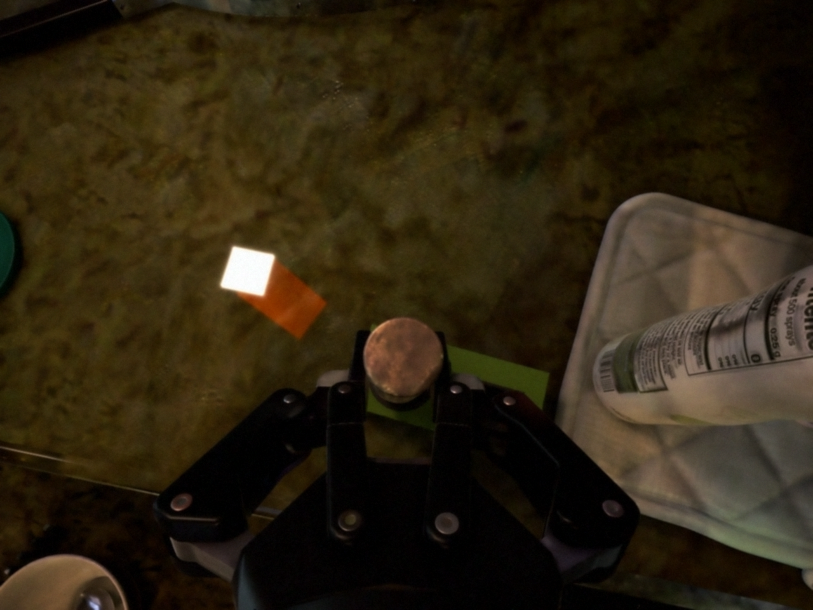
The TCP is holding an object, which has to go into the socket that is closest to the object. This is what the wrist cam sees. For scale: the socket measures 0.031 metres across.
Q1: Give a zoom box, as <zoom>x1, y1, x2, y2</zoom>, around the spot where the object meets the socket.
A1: <zoom>350, 330, 460, 440</zoom>
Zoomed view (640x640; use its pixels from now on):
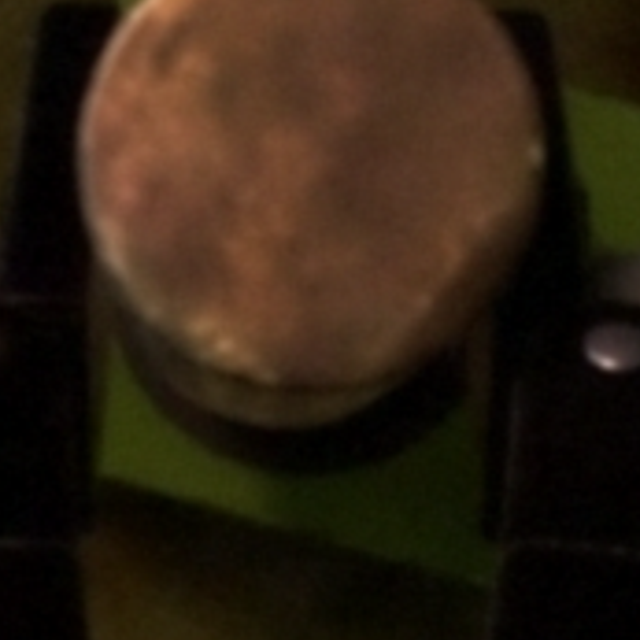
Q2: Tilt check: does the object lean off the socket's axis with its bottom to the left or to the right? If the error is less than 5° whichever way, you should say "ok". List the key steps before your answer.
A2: Bottom at (285, 260)
50 mm back along its center line: (297, 200)
If it were straight, that would be at (286, 206)
The difference has a component of 10.7 px to the right
At about 13.71 px/mm, that's 10.7 / 13.71 = 0.8 mm
Its top leans asin(0.8 / 50) = 1° that way, so its bottom points to the left
Final answer: ok
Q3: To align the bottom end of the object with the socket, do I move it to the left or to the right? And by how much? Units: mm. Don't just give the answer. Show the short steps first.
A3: Bottom at (285, 260), socket at (307, 270)
Gap along the axis ≈ 3.0 mm
Pushed straight in, it lands at (285, 263)
Its miss has a component of 21.9 px to the left
Scale that way ≈ 10.96 px/mm
Offset = 21.9 / 10.96 = 2.0 mm
Final answer: 2.0 mm right
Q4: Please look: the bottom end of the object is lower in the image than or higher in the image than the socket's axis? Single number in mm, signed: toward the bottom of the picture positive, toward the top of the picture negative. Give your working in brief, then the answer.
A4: Bottom at (285, 260), socket at (307, 270)
Gap along the axis ≈ 3.0 mm
Pushed straight in, it lands at (285, 263)
Its miss has a component of 6.4 px toward the top of the picture
Scale that way ≈ 11.04 px/mm
Offset = 6.4 / 11.04 = 0.6 mm
Final answer: -0.6
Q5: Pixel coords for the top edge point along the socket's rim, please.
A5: (307, 100)
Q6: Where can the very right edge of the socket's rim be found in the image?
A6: (477, 270)
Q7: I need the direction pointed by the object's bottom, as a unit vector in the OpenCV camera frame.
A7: [-0.03, 0.23, 0.97]
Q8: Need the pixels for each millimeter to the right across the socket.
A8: 11.0
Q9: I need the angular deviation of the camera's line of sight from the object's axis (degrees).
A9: 5
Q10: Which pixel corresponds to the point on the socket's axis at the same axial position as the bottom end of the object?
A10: (307, 267)
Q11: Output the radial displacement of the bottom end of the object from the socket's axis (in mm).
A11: 2.1
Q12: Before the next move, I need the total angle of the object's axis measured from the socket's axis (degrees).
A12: 1
